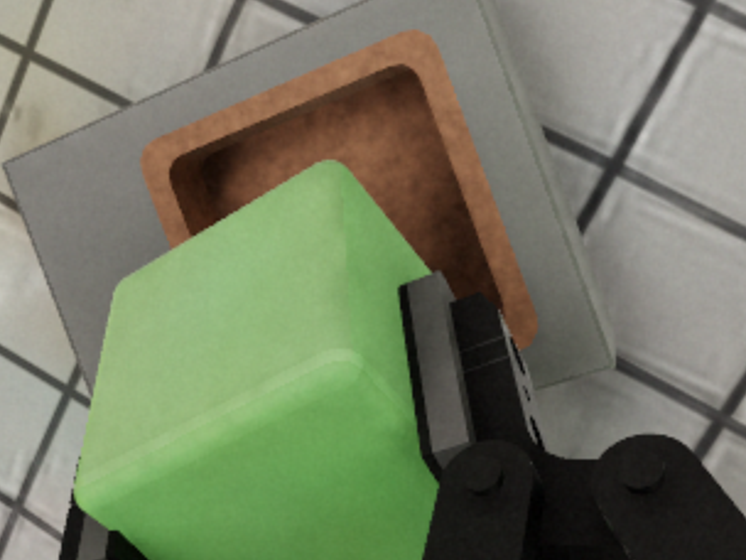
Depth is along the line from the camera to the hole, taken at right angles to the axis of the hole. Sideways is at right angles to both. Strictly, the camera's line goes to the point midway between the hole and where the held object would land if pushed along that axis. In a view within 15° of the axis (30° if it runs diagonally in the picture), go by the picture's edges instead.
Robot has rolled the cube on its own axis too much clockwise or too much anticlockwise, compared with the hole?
anticlockwise

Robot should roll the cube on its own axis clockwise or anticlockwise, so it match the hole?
clockwise

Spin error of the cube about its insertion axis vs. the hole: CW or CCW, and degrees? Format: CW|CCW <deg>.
CCW 9

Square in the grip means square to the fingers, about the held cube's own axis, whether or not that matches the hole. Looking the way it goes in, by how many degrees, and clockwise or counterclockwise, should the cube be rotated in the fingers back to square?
It should be rotated 9° clockwise back to square.

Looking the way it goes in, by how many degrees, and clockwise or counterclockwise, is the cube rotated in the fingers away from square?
It's rotated 9° counterclockwise away from square.

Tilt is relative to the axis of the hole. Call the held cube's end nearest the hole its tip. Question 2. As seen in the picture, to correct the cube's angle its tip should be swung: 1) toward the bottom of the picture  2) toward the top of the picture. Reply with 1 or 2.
1

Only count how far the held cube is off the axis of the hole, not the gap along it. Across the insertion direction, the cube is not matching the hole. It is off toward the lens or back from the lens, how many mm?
Back from the lens, 5.9 mm.

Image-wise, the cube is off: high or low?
Low

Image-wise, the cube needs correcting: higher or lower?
Higher
